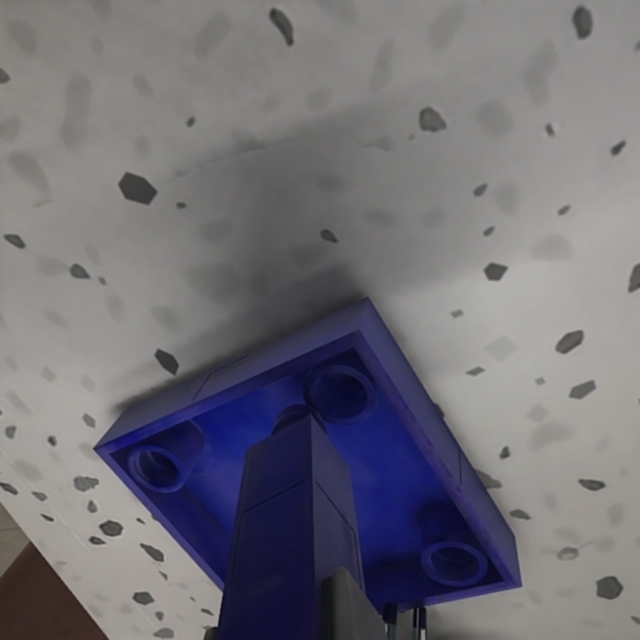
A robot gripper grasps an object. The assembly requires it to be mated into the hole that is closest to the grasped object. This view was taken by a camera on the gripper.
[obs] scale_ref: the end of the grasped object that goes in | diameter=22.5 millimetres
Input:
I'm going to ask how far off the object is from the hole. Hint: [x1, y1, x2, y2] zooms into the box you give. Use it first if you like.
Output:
[150, 300, 430, 580]
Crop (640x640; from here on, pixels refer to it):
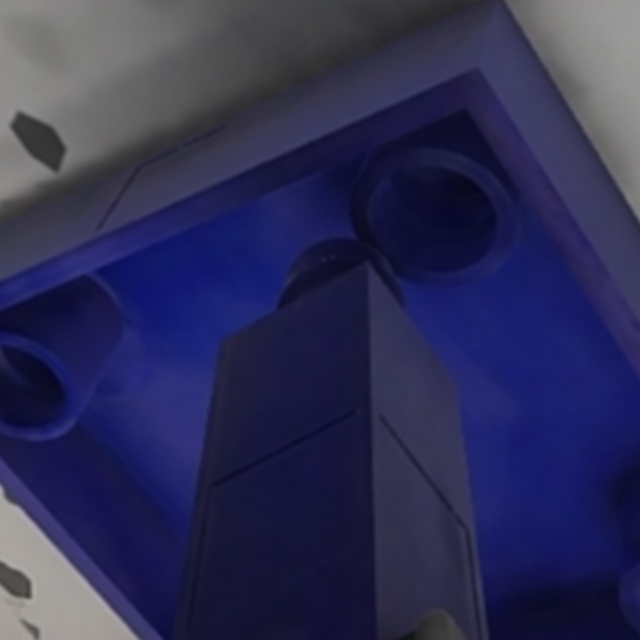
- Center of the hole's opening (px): (432, 220)
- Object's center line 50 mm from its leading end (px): (337, 458)
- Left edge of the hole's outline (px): (369, 199)
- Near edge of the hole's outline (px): (449, 168)
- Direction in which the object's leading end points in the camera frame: [-0.03, -0.38, 0.93]
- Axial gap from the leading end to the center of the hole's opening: 7.8 mm
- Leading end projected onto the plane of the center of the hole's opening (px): (349, 256)

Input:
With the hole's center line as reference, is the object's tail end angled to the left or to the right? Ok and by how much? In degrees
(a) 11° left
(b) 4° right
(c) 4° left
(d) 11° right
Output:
d

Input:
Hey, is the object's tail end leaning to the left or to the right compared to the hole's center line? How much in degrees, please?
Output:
Right, 11°

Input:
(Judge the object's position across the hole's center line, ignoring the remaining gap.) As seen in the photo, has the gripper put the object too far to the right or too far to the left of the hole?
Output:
It has put it too far to the left.

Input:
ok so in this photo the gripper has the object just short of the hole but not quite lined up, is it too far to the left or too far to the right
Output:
too far to the left

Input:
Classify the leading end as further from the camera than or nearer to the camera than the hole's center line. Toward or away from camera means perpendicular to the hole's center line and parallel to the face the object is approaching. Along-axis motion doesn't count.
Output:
Further

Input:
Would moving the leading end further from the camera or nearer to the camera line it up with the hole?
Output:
Nearer

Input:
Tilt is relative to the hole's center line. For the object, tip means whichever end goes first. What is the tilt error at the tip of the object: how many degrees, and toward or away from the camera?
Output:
9° away from the camera
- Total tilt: 14°
